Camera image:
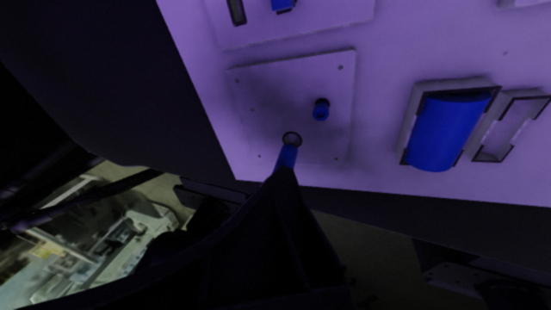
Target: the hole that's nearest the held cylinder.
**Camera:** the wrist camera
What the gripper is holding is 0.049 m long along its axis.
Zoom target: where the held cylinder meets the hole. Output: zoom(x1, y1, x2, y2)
zoom(250, 80, 350, 180)
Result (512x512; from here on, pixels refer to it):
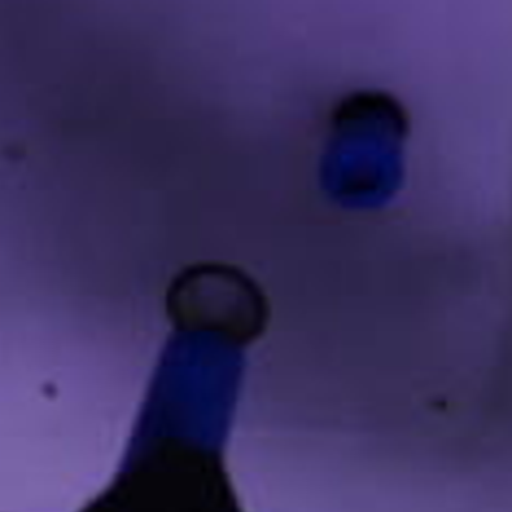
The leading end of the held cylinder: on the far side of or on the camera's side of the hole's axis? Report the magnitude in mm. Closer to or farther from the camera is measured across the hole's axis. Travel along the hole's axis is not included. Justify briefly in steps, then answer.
Leading end at (203, 359), hole at (216, 309)
Gap along the axis ≈ 24.4 mm
Pushed straight in, it lands at (228, 289)
Its miss has a component of 22.8 px towards the camera
Scale that way ≈ 3.97 px/mm
Offset = 22.8 / 3.97 = 5.7 mm
So: 5.7 mm to the camera's side
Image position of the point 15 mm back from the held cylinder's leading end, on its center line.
(187, 412)
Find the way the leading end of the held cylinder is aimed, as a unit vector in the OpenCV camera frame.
[0.25, -0.63, 0.74]
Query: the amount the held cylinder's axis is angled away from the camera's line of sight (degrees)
40
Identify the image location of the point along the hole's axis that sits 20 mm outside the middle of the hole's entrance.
(195, 366)
